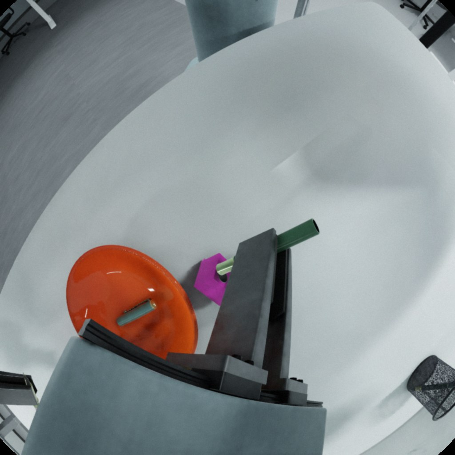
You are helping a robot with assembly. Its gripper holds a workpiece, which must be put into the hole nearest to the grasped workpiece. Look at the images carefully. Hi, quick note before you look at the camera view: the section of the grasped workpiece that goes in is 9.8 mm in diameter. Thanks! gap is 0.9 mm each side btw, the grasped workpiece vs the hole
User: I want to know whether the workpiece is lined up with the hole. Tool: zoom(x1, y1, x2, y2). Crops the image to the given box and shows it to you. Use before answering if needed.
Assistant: zoom(170, 230, 270, 330)
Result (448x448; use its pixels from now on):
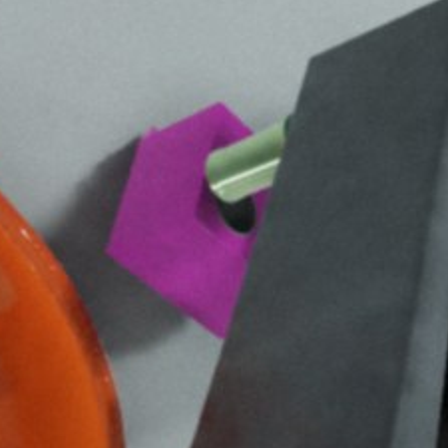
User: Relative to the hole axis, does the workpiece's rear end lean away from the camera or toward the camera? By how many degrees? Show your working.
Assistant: If it were straight, the workpiece would be seen about 55° from end-on
It's seen about 52° from end-on
Its rear end leans 55 - 52 = 3° toward the camera, so its leading end points away from the camera
Answer: Toward, 3 degrees
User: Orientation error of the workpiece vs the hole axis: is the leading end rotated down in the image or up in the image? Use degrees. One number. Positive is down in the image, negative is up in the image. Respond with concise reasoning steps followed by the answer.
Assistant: Leading end at [221, 177]
10 mm back along its center line: [263, 159]
If it were straight, that would be at [264, 158]
The difference has a component of 0.6 px down in the image
At about 5.66 px/mm, that's 0.6 / 5.66 = 0.1 mm
Its rear end leans asin(0.1 / 10) = 1° that way, so its leading end points up in the image
Answer: -1
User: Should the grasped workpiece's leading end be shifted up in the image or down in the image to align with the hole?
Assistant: Down
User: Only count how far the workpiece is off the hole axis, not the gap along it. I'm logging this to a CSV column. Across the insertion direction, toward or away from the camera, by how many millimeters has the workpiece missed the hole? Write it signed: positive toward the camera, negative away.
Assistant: 8.4
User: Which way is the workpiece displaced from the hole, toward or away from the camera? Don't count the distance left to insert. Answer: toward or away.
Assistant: toward
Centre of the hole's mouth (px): [236, 204]
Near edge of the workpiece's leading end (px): [206, 183]
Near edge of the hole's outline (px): [219, 212]
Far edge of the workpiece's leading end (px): [237, 171]
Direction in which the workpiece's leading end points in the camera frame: [-0.75, 0.42, 0.51]
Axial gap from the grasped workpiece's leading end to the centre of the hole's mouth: 5.4 mm
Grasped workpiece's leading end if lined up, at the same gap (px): [257, 195]
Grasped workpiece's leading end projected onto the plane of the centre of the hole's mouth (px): [200, 186]
